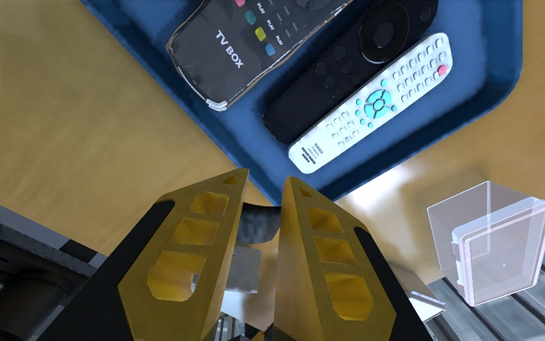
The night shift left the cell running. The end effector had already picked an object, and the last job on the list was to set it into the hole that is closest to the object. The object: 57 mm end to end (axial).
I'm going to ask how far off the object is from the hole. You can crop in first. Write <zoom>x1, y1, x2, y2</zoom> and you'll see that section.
<zoom>170, 160, 300, 290</zoom>
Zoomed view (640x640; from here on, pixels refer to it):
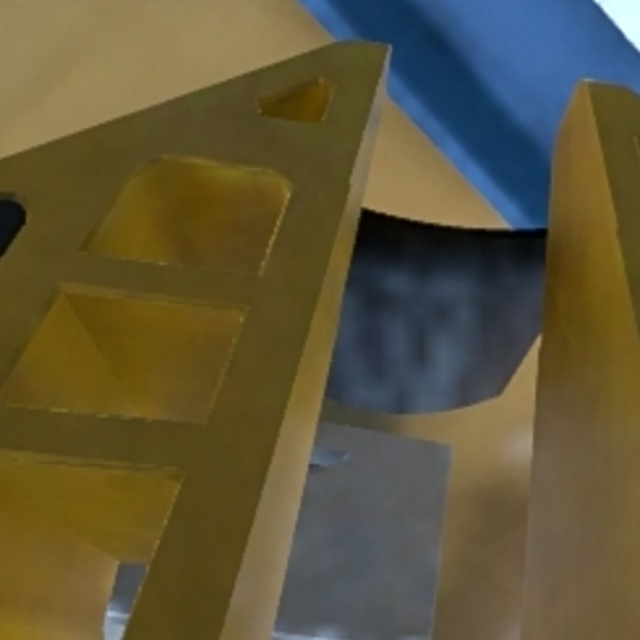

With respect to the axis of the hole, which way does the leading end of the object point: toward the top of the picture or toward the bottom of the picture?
down

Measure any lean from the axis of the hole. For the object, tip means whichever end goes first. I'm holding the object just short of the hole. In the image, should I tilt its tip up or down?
Up

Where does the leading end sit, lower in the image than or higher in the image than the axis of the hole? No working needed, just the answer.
lower

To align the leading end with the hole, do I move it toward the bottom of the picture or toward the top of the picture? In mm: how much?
up, 10.1 mm

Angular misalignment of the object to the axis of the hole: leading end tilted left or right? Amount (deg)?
right, 9.1°

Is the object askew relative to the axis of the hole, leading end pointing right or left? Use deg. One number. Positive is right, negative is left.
+9.1

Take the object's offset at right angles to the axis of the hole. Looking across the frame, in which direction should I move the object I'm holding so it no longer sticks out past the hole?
To the left.
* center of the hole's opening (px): (273,454)
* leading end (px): (384,391)
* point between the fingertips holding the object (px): (474,89)
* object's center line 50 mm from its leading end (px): (424,254)
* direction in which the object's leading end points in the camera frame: [-0.19, 0.60, 0.78]
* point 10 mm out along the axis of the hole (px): (279,446)

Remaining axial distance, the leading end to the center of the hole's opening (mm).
Can't tell exactly from nearly end-on: roughly 88 to 114 mm. A side view would settle it.
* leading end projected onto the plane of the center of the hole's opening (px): (281,500)
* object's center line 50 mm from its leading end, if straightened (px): (493,275)
